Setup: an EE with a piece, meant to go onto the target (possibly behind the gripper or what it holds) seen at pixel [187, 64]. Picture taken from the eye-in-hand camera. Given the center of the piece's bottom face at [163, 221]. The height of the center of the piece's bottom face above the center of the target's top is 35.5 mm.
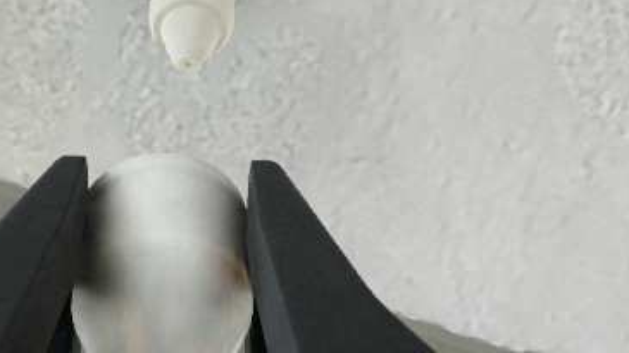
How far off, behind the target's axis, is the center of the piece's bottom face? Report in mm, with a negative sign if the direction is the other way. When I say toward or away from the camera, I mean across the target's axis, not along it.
-2

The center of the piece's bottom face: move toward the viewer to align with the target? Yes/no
No

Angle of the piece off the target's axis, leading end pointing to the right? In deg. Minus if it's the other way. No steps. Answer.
-5

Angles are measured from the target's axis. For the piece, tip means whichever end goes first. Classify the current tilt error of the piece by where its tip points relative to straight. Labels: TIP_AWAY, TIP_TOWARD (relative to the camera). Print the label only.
TIP_AWAY

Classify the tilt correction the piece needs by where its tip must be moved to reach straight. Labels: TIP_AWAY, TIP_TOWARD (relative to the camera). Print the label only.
TIP_TOWARD
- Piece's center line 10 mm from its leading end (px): [163, 280]
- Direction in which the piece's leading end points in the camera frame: [-0.05, -0.40, 0.91]
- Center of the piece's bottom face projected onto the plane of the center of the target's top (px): [188, 51]
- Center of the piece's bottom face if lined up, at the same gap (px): [162, 237]
